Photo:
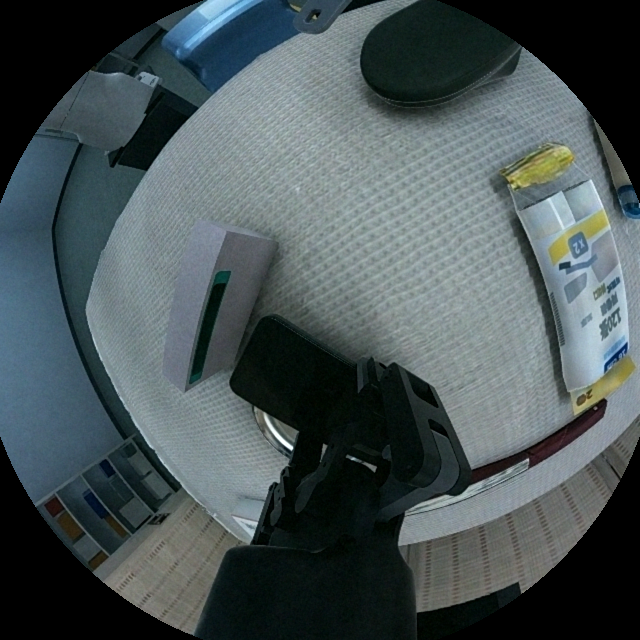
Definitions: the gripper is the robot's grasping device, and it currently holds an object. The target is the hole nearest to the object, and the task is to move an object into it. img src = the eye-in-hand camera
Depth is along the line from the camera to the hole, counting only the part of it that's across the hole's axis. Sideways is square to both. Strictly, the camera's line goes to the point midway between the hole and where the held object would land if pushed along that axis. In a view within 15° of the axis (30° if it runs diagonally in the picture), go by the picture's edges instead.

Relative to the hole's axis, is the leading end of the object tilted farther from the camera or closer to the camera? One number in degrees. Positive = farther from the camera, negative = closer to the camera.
-13
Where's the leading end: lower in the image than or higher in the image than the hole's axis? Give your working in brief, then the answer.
Leading end at [243, 351], hole at [205, 333]
Gap along the axis ≈ 32.9 mm
Pushed straight in, it lands at [210, 328]
Its miss has a component of 6.3 px up in the image
Scale that way ≈ 1.32 px/mm
Offset = 6.3 / 1.32 = 4.8 mm
So: higher
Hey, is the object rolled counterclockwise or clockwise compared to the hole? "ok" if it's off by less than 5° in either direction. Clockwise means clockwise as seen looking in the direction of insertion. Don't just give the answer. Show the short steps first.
Across its leading end, its midline runs from [228, 381] to [262, 314]
Matched to the hole, that would run from [228, 382] to [262, 314]
So it's rolled about 1° counterclockwise
So: ok
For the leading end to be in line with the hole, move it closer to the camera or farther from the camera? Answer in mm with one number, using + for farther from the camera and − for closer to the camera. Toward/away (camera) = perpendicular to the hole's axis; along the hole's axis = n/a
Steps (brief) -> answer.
Leading end at [243, 351], hole at [205, 333]
Gap along the axis ≈ 32.9 mm
Pushed straight in, it lands at [210, 328]
Its miss has a component of 1.1 px farther from the camera
Scale that way ≈ 0.65 px/mm
Offset = 1.1 / 0.65 = 1.7 mm
So: -1.7
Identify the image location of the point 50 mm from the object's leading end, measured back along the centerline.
[303, 388]
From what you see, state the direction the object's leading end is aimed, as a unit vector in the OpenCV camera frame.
[-0.85, -0.53, -0.07]
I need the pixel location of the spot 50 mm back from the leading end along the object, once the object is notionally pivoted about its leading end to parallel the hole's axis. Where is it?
[303, 389]
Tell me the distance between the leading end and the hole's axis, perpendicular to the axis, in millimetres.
5.1 mm
